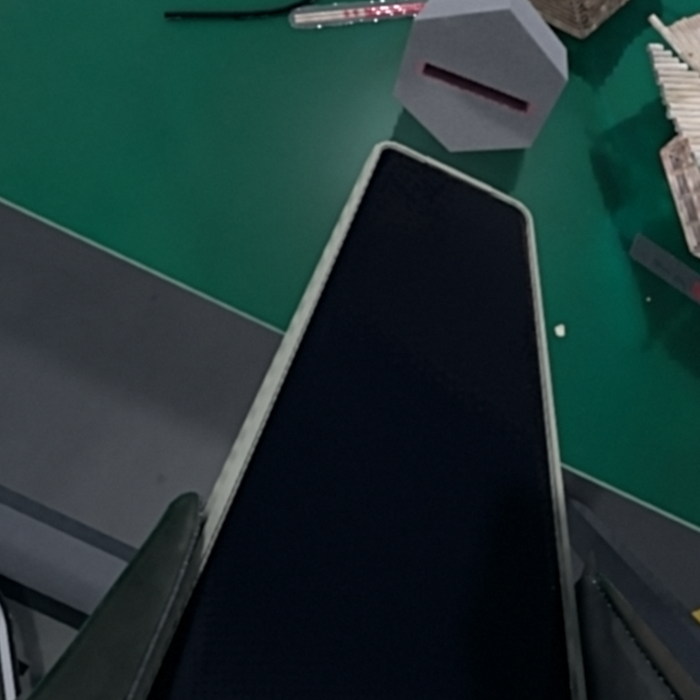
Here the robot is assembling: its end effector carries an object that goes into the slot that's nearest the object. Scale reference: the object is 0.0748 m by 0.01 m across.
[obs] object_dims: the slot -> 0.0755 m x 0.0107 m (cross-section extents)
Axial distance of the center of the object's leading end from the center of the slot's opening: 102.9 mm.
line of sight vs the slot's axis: 32°
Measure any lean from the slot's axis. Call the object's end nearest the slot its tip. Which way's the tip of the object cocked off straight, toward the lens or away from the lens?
Away
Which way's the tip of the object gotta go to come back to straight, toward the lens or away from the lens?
Toward
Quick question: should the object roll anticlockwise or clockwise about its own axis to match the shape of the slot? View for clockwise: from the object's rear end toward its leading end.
anticlockwise
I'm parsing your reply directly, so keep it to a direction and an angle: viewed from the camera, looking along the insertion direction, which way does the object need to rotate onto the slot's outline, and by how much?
counterclockwise 10°
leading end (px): (454,179)
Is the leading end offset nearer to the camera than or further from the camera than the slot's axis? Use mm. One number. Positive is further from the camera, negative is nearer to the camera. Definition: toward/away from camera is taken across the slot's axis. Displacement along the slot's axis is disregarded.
-16.6
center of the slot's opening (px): (476,88)
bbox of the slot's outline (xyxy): [420, 61, 531, 114]
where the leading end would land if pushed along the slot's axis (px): (487,69)
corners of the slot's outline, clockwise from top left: (424,61), (531,102), (525,114), (420,74)
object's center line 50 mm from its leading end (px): (441,274)
